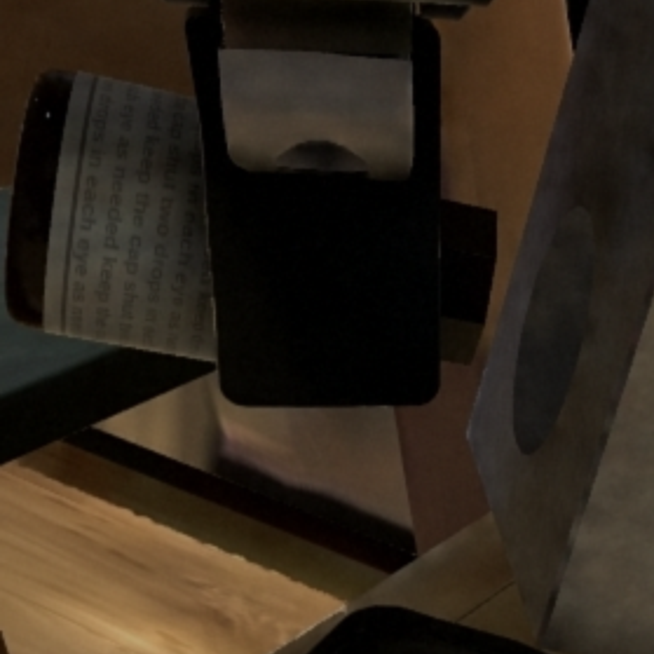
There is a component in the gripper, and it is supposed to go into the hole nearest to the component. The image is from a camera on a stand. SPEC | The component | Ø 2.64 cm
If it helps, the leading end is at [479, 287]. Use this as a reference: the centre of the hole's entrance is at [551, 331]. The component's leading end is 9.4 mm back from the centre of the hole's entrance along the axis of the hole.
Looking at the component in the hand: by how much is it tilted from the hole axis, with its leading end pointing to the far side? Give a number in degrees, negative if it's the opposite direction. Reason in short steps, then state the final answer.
If it were straight, the component would be seen about 79° from end-on
It's seen about 80° from end-on
Its back end leans 80 - 79 = 1° to the far side, so its leading end points to the near side
Answer: -1
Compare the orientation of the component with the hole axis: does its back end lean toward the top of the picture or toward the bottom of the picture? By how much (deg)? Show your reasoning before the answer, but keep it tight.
Leading end at [479, 287]
30 mm back along its center line: [197, 230]
If it were straight, that would be at [200, 215]
The difference has a component of 14.6 px toward the bottom of the picture
At about 9.69 px/mm, that's 14.6 / 9.69 = 1.5 mm
Its back end leans asin(1.5 / 30) = 3° that way, so its leading end points toward the top of the picture
Answer: Down, 3°
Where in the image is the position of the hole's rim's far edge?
[523, 323]
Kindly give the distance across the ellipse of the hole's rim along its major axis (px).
253 px
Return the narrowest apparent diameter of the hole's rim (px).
61 px
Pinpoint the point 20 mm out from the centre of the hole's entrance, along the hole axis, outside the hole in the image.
[377, 288]
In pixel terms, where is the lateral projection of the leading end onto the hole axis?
[471, 311]
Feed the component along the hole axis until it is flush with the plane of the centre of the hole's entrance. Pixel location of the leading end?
[560, 307]
